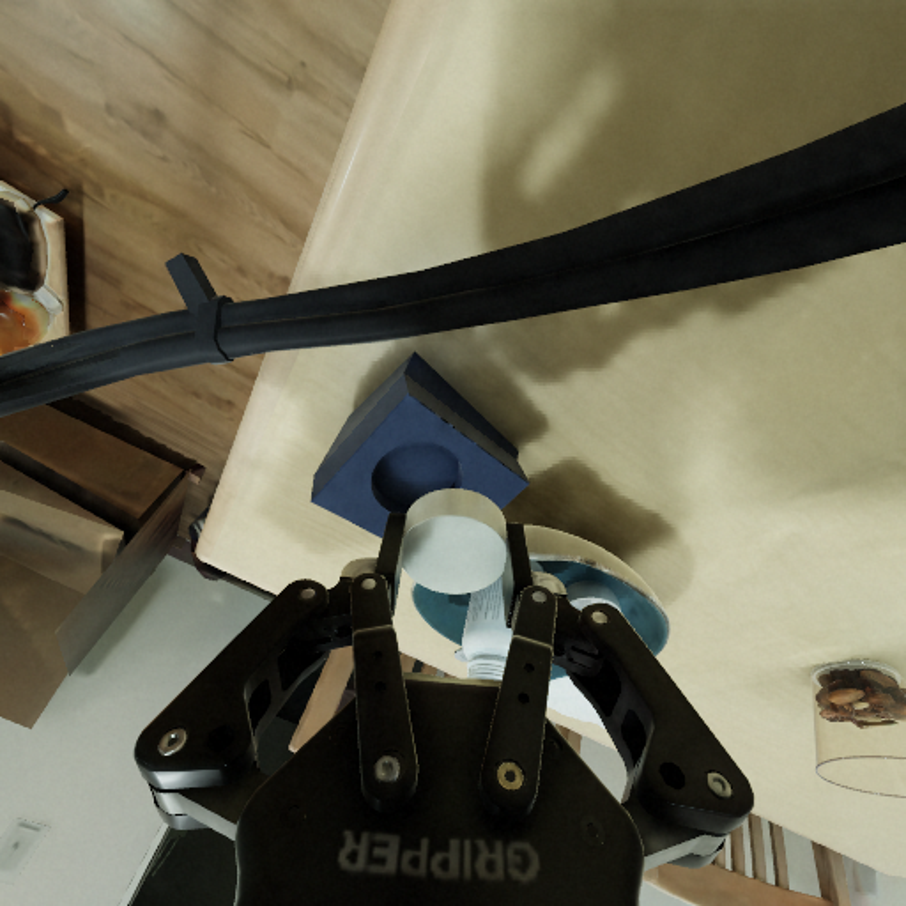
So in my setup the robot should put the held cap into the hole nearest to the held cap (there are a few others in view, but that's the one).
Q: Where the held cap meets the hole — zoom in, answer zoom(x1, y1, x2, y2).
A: zoom(320, 390, 550, 620)
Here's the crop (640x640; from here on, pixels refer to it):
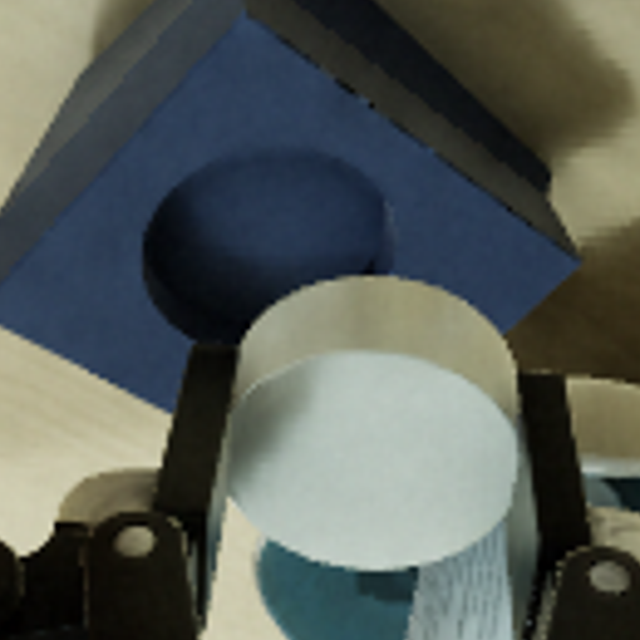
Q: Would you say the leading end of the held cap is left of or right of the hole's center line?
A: Right
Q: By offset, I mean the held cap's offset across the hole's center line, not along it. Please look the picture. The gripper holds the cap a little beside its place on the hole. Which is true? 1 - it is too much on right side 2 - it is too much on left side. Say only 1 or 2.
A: 1
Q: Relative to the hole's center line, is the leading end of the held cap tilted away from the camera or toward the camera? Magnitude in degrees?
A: Away, 3°
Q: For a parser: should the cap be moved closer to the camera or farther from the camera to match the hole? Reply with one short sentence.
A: It should be moved closer to the camera.
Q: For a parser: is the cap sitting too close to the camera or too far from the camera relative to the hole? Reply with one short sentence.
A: It is too far from the camera.
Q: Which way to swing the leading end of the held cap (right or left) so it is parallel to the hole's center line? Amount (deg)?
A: Left, 13°
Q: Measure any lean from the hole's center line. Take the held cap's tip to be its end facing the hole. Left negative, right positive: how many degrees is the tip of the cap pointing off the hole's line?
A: 13°
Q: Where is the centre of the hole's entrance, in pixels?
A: (271, 256)
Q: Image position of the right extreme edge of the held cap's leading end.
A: (517, 375)
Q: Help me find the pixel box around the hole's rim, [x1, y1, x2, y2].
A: [141, 146, 397, 354]
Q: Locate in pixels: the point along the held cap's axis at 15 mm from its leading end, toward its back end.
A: (370, 460)
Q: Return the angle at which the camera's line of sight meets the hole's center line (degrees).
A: 37°
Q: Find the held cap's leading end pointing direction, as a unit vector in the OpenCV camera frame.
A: [0.04, -0.54, 0.84]
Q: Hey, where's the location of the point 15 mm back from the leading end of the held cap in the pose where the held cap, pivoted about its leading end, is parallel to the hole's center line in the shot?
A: (394, 459)
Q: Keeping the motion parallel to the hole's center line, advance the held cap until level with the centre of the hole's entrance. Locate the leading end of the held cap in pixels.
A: (337, 253)
